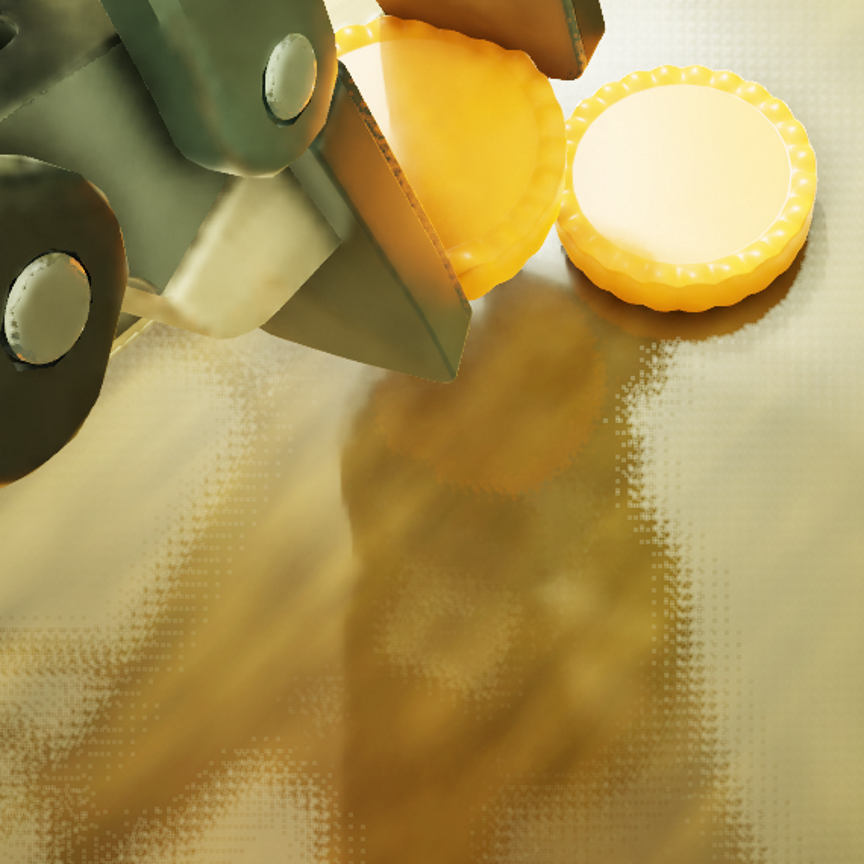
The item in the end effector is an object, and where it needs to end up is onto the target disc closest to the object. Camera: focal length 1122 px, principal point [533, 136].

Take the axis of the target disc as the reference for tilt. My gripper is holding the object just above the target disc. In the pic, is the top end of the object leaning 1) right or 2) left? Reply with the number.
1
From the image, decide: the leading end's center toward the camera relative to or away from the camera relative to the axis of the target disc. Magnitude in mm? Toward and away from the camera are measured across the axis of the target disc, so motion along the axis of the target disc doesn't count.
toward, 6.5 mm
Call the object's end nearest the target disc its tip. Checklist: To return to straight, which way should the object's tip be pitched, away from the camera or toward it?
The tip should be pitched 3.9° toward the camera.
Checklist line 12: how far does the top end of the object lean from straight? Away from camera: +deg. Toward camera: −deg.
-3.9°
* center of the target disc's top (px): [679, 165]
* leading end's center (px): [411, 174]
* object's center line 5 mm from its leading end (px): [407, 148]
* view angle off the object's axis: 31.6 degrees
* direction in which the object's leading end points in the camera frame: [-0.01, 0.55, 0.84]
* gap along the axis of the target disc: 16.7 mm
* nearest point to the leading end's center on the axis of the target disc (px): [678, 77]
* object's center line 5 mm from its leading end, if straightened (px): [401, 146]
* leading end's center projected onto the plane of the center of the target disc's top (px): [440, 254]
